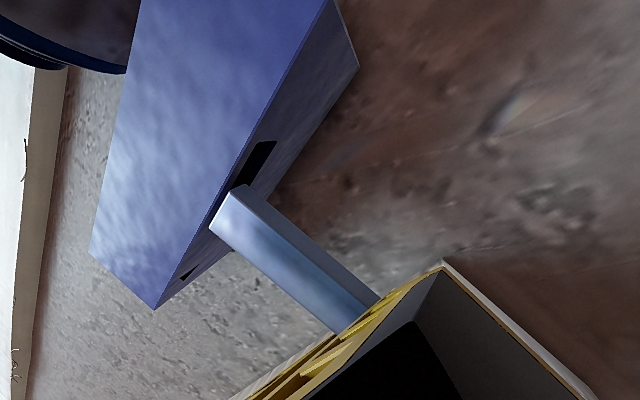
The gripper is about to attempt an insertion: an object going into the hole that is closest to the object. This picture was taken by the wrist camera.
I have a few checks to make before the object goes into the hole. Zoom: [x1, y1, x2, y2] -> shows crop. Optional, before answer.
[140, 60, 460, 380]
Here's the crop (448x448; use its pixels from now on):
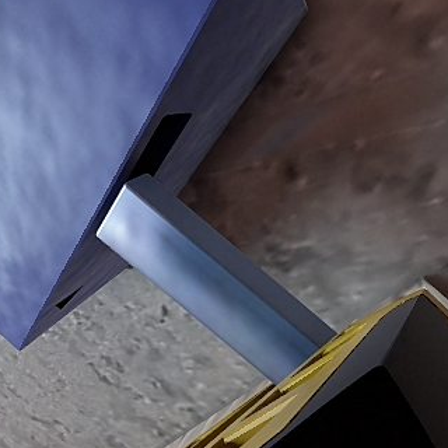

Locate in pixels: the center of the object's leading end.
(120, 203)

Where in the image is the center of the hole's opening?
(157, 152)

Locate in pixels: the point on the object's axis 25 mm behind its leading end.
(207, 276)

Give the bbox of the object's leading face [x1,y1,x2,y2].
[92, 170, 147, 235]

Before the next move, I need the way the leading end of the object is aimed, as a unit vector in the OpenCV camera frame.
[-0.76, -0.65, -0.02]

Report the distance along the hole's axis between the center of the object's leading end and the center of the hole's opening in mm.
1.2 mm

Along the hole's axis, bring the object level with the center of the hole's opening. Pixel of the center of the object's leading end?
(116, 199)

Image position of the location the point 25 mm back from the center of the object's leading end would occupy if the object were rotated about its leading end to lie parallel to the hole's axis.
(206, 278)

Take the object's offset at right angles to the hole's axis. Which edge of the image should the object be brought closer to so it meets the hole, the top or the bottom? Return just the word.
top

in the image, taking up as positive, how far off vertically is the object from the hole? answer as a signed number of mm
-13.3 mm

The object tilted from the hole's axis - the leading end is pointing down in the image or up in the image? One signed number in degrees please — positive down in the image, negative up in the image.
1.2

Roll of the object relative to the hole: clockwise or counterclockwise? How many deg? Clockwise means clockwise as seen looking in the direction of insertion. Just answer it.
1.0° counterclockwise

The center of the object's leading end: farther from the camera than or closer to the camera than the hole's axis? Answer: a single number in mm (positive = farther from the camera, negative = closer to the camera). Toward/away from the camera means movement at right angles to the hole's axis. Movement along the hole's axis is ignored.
3.2
